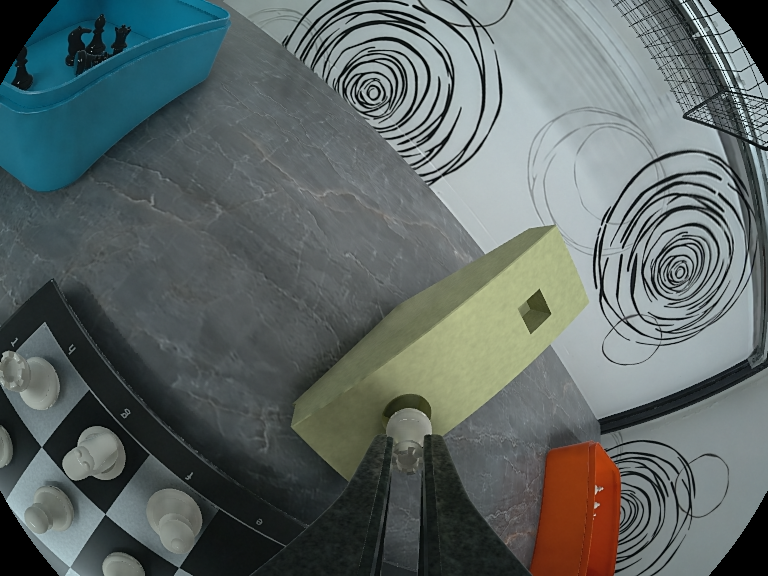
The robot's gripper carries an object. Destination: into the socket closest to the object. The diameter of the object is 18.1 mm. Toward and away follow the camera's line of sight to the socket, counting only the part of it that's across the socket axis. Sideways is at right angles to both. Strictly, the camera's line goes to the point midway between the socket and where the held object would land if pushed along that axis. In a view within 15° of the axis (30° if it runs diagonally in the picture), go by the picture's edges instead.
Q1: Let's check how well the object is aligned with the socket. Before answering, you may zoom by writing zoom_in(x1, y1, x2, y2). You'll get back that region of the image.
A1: zoom_in(330, 330, 460, 460)
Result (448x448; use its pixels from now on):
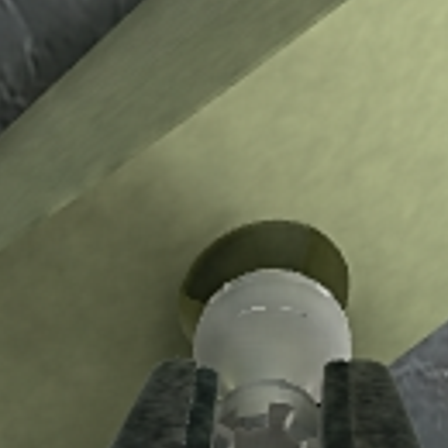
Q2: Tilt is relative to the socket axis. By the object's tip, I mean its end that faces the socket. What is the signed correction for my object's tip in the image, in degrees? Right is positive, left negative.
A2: -12°
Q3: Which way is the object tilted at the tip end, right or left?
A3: Right
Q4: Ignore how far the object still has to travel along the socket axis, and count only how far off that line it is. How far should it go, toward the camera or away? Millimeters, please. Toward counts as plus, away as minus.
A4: +3.5 mm
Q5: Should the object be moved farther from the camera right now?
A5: No
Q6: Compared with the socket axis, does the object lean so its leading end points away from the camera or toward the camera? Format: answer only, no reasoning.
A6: away
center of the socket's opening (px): (265, 298)
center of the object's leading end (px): (272, 333)
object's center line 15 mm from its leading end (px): (269, 393)
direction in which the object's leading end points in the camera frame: [0.10, 0.01, 1.00]
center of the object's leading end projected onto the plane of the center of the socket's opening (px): (267, 323)
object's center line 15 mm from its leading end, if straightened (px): (307, 401)
